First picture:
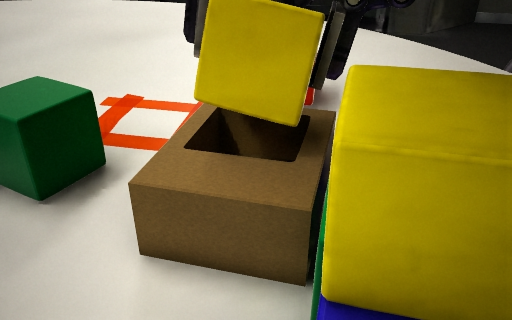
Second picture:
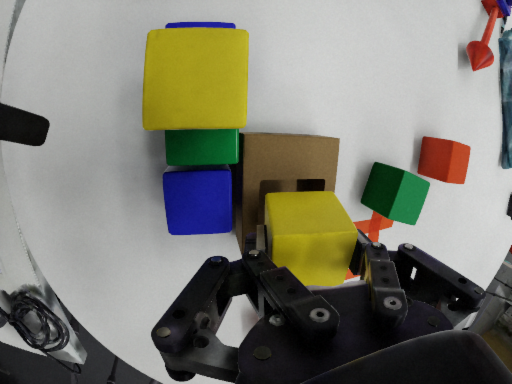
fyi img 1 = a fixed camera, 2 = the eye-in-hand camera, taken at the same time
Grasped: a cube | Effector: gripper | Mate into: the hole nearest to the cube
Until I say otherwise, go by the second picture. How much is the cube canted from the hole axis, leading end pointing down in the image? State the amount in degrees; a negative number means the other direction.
-12
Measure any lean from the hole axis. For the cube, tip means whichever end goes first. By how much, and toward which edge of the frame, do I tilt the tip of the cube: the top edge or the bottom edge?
12° toward the bottom edge
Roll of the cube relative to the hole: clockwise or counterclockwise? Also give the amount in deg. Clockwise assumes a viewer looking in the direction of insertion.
4 degrees counterclockwise
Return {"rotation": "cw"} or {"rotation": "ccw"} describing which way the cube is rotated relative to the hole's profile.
{"rotation": "ccw"}
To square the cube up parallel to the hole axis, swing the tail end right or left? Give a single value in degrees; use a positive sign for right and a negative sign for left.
11
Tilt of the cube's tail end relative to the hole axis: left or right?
left
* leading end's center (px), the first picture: [252, 104]
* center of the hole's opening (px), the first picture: [251, 130]
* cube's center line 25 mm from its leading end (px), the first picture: [264, 55]
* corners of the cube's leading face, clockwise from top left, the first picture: [191, 100], [217, 84], [303, 107], [297, 129]
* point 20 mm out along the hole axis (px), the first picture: [251, 94]
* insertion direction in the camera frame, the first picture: [-0.01, 0.87, 0.50]
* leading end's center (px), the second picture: [297, 219]
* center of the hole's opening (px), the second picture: [291, 212]
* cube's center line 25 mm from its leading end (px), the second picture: [303, 240]
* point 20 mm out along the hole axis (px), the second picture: [300, 221]
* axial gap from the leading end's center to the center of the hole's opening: 14 mm
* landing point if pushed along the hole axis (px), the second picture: [291, 212]
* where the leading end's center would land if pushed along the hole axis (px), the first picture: [252, 130]
